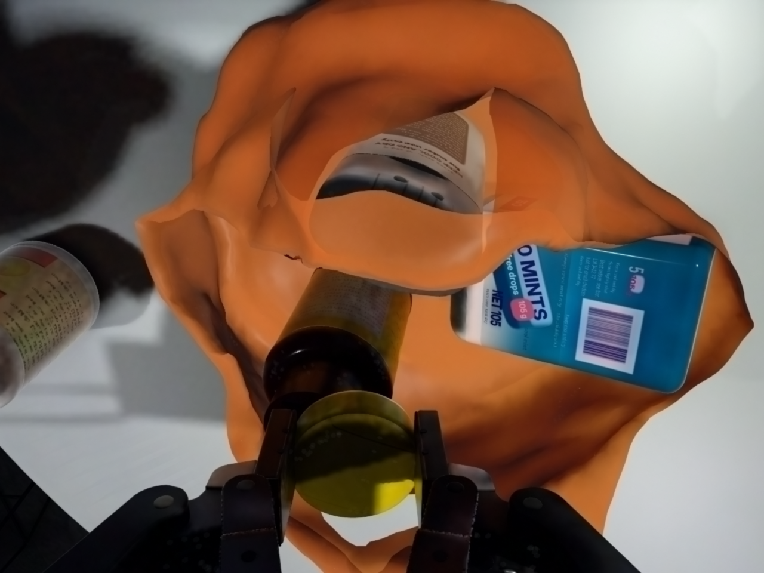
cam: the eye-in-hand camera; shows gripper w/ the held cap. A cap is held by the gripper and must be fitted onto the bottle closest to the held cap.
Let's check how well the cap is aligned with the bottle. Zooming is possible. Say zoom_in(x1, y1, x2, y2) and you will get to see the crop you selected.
zoom_in(210, 283, 500, 573)
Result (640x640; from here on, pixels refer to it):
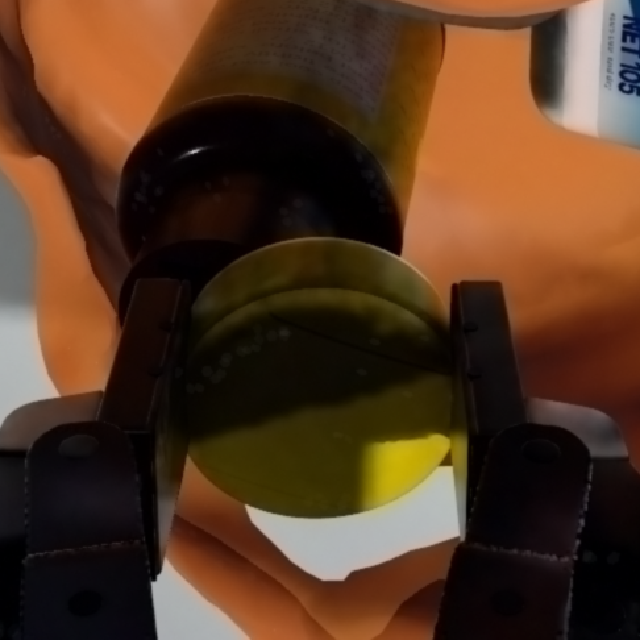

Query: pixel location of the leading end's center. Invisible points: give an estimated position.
(318, 347)

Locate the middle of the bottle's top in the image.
(220, 325)

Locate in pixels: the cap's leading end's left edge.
(185, 321)

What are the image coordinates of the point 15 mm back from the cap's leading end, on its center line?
(319, 419)

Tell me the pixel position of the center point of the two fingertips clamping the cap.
(321, 337)

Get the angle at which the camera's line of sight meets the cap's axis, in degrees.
41°

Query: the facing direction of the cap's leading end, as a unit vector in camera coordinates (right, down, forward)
[-0.05, -0.46, 0.89]

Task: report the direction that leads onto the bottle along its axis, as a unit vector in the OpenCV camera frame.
[0.14, -0.45, 0.88]

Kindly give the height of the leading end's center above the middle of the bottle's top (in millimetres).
6.9 mm

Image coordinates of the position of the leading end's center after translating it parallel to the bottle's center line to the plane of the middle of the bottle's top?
(326, 317)

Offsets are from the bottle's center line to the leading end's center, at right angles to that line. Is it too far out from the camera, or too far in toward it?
Too far in toward the camera, 8.2 mm.

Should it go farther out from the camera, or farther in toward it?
Farther out from the camera, 8.2 mm.

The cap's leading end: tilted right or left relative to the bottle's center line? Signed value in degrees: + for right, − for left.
-11

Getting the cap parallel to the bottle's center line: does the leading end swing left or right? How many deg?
Right, 11°
